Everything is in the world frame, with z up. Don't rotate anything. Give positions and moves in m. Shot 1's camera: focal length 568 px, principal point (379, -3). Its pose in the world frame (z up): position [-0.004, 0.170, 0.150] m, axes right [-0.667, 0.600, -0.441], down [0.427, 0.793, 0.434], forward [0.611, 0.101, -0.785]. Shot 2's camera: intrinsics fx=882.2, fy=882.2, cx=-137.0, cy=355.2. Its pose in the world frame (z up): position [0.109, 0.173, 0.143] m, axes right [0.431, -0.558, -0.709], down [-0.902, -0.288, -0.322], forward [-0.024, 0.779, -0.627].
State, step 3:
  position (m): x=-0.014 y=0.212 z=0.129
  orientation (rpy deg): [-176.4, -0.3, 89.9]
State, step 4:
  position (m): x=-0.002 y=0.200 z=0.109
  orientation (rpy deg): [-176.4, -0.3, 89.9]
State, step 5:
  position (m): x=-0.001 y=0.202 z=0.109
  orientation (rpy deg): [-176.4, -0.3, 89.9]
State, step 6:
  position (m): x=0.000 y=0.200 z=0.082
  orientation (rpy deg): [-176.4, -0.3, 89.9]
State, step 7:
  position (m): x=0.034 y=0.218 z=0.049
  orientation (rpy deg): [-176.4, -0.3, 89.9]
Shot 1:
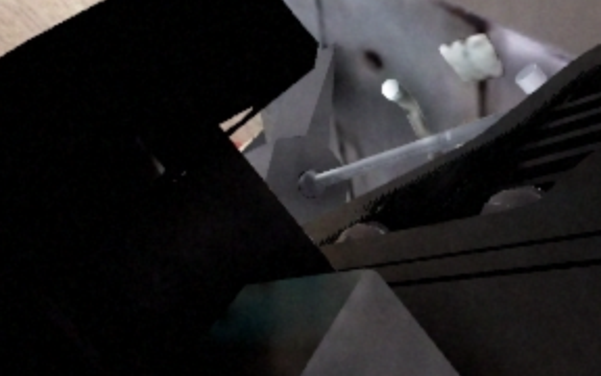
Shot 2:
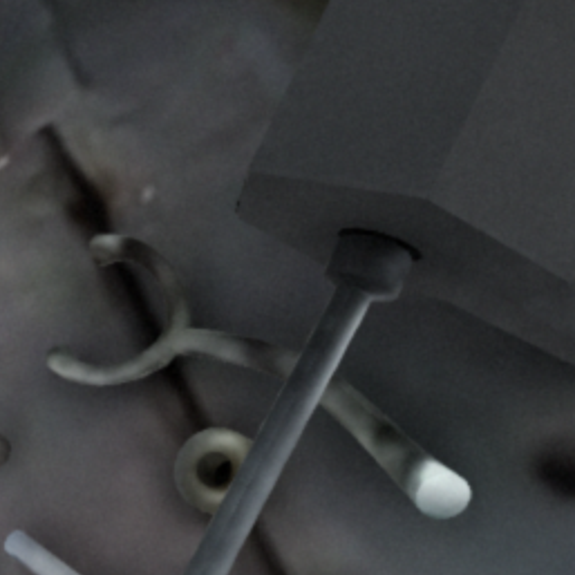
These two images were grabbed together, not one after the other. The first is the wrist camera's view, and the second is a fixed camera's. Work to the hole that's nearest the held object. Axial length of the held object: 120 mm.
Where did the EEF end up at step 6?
x=0.000 y=0.200 z=0.082
